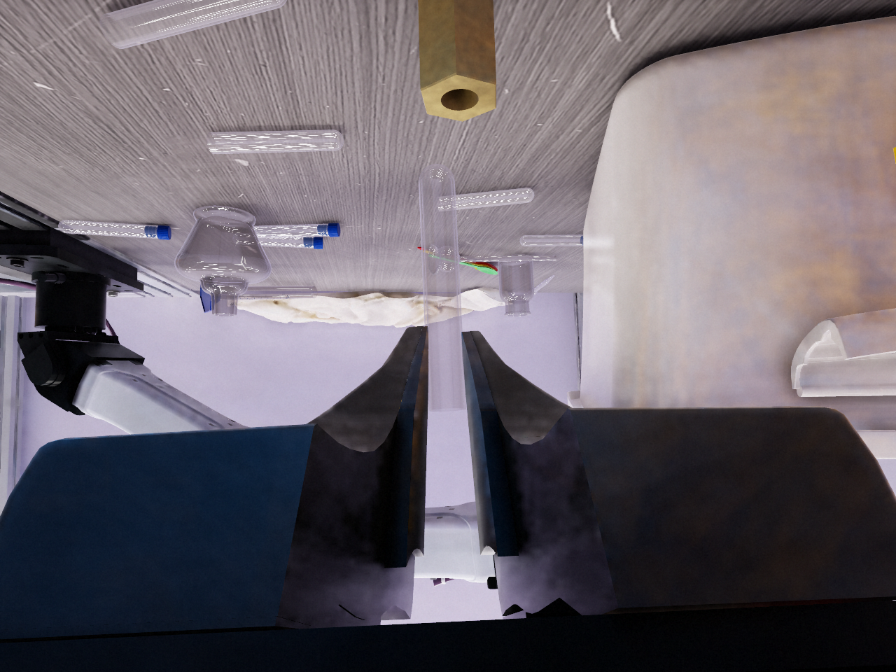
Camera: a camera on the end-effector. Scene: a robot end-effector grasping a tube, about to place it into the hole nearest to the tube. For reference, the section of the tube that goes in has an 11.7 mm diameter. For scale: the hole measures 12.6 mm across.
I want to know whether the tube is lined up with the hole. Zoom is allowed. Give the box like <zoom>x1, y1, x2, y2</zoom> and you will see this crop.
<zoom>240, 0, 580, 340</zoom>
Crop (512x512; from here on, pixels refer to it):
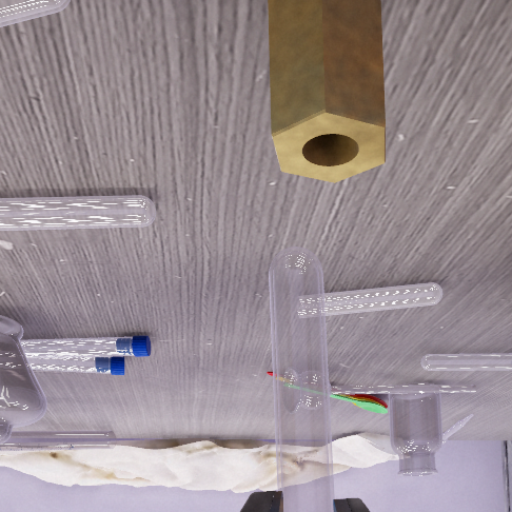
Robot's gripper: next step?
Shift the tube 8.4 mm right and 3.8 mm farther from the camera. Then slide it straight in.
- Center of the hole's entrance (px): [330, 150]
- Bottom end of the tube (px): [294, 248]
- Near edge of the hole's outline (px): [330, 133]
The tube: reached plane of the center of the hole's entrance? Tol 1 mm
No
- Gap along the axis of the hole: 23.9 mm
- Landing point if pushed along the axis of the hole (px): [291, 142]
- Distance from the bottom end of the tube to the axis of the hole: 9.3 mm
